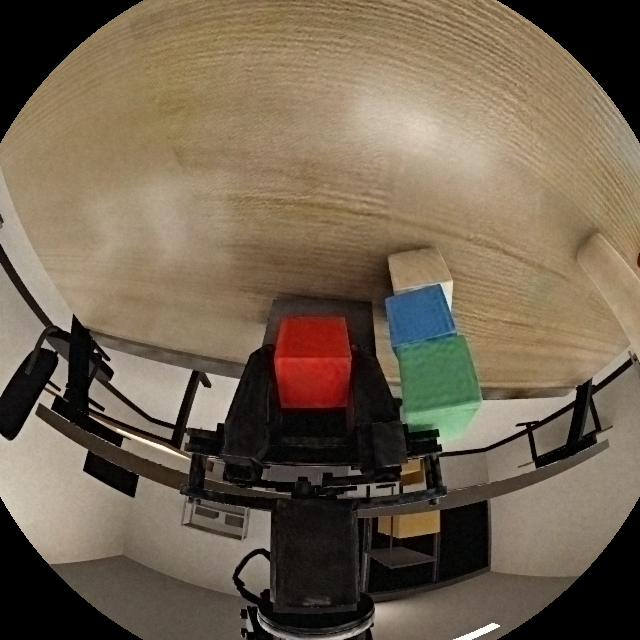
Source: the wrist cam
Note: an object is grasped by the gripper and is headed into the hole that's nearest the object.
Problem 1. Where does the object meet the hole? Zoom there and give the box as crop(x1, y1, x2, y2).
crop(190, 330, 370, 510)
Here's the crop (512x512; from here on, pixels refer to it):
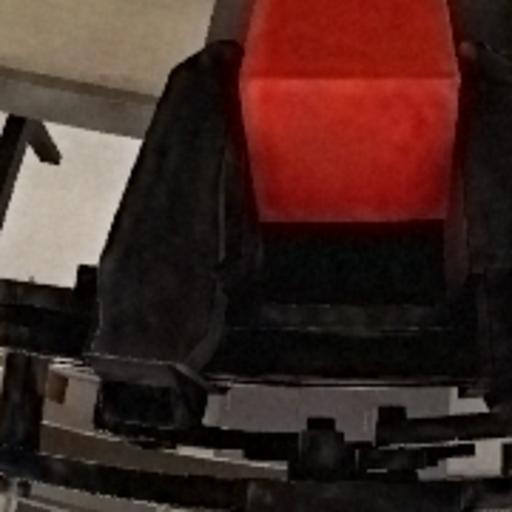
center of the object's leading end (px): (352, 155)
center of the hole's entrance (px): (311, 176)
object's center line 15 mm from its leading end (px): (348, 88)
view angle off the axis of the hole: 25°
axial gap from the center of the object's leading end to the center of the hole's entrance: 7 mm
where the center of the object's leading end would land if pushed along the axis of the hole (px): (354, 172)

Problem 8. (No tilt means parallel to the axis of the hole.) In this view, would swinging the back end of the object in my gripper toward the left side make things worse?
No

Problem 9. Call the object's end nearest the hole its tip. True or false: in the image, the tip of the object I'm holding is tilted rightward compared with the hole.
False

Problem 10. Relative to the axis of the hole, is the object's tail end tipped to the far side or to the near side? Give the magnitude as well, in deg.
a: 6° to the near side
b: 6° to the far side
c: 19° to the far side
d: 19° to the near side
c

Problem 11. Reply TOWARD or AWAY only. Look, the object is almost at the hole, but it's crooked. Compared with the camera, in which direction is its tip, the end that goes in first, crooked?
TOWARD

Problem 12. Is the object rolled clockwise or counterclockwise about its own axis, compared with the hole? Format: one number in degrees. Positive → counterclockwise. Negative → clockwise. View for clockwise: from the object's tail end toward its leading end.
+5

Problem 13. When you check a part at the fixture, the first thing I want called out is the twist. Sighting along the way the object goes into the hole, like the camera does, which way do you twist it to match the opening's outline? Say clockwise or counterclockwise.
clockwise

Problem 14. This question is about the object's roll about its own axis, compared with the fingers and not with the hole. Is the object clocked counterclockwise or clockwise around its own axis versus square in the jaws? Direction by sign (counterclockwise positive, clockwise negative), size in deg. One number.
0

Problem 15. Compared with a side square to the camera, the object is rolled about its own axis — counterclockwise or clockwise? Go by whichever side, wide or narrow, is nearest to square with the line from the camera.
clockwise
